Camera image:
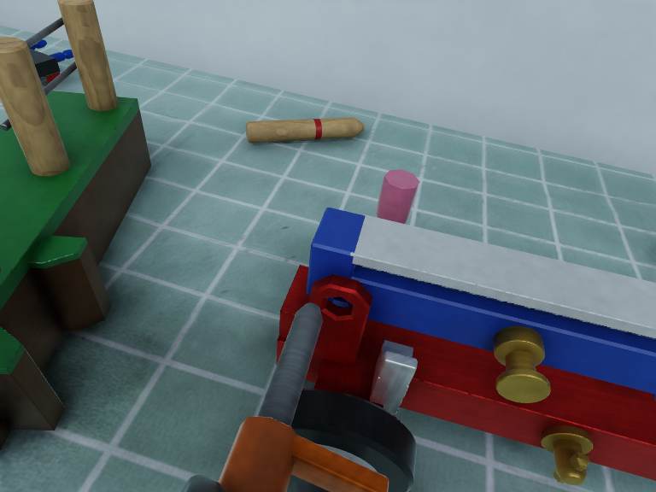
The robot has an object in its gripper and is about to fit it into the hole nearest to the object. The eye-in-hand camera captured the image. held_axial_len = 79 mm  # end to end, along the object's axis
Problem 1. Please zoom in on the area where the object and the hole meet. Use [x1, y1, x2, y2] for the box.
[220, 250, 430, 460]
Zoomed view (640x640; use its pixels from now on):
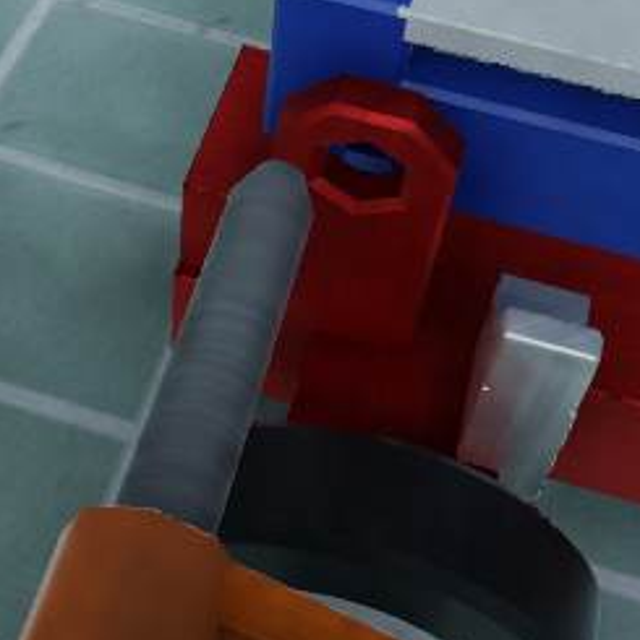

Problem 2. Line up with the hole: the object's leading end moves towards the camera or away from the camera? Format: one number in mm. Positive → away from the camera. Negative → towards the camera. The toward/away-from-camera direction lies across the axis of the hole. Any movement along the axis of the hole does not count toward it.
6.0

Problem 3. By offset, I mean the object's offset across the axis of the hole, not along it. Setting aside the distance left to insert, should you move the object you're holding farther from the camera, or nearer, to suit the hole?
Farther
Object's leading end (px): x=282, y=174
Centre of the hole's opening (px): x=360, y=178
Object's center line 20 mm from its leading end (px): x=221, y=352
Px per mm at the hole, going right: 9.8
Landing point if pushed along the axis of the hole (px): x=302, y=119
